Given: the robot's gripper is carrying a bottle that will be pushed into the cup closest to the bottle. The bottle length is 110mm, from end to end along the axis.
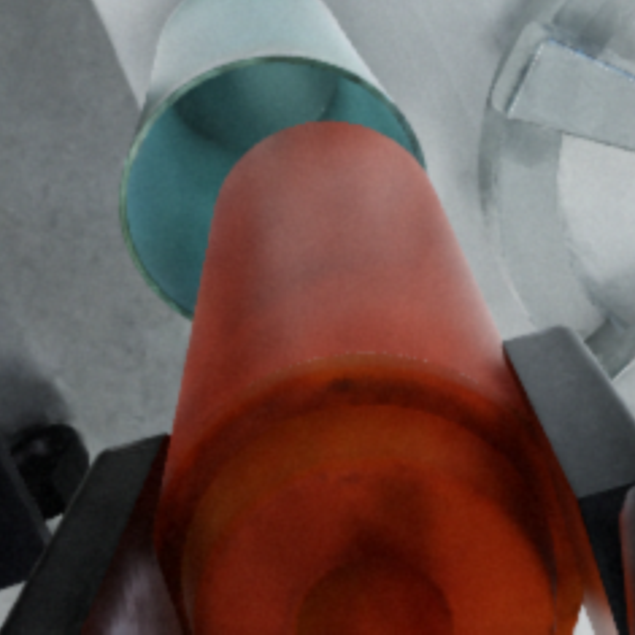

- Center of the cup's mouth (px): (275, 204)
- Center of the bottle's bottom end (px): (326, 231)
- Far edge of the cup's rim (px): (302, 332)
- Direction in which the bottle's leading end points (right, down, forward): [0.03, -0.18, 0.98]
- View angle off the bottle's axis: 19 degrees
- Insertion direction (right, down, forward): [-0.04, -0.31, 0.95]
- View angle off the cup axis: 26 degrees
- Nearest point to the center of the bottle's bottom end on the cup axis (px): (277, 219)
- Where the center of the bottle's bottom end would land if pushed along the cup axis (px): (322, 215)
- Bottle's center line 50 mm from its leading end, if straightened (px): (378, 437)
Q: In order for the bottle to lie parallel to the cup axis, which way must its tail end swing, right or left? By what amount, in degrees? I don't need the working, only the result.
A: Right, 3 degrees
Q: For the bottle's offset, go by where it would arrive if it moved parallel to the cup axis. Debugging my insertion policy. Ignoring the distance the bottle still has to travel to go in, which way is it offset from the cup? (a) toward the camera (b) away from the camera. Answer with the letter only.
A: b
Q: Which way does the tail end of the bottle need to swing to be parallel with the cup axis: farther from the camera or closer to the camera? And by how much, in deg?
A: Farther, 9 degrees
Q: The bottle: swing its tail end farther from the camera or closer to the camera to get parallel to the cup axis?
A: Farther
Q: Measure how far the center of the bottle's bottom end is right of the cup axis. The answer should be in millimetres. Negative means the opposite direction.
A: 6.7
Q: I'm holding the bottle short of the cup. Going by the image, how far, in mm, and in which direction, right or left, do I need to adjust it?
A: 6.7 mm, left
